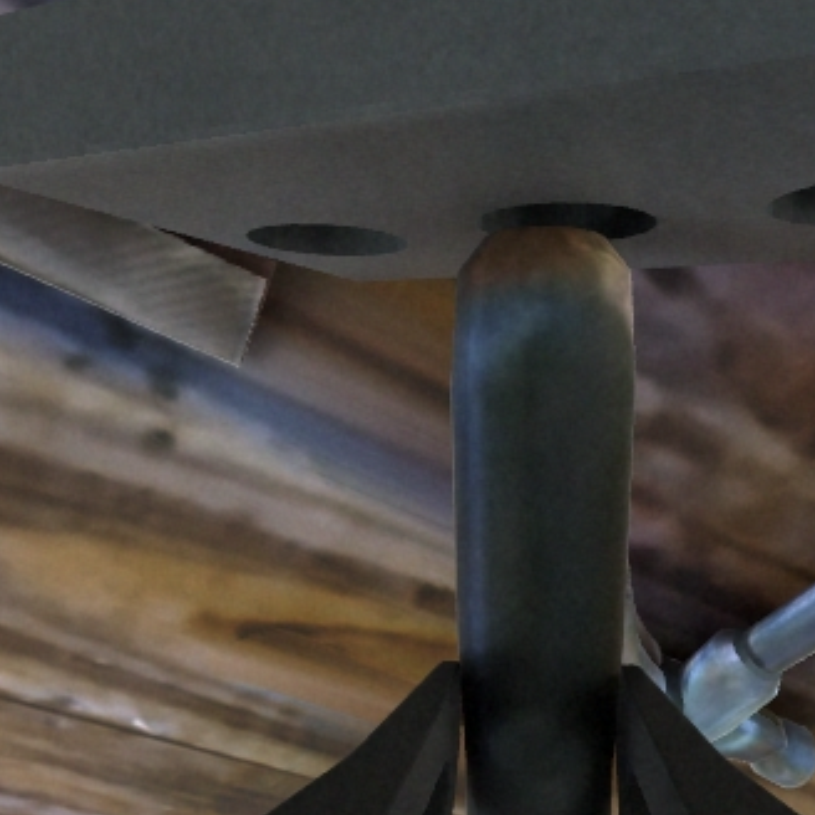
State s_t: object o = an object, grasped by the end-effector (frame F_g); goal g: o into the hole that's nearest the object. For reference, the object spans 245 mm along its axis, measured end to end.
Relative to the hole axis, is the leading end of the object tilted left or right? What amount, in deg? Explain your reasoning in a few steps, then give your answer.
Leading end at [543, 241]
50 mm back along its center line: [540, 567]
If it were straight, that would be at [539, 565]
The difference has a component of 1.2 px right
At about 6.33 px/mm, that's 1.2 / 6.33 = 0.2 mm
Its tail end leans asin(0.2 / 50) = 0° that way
Answer: 0°
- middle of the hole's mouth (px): [565, 224]
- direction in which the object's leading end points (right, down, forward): [0.01, -1.00, -0.08]
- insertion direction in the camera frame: [0.02, -0.99, -0.11]
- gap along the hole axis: 2.9 mm
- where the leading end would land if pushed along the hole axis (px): [544, 221]
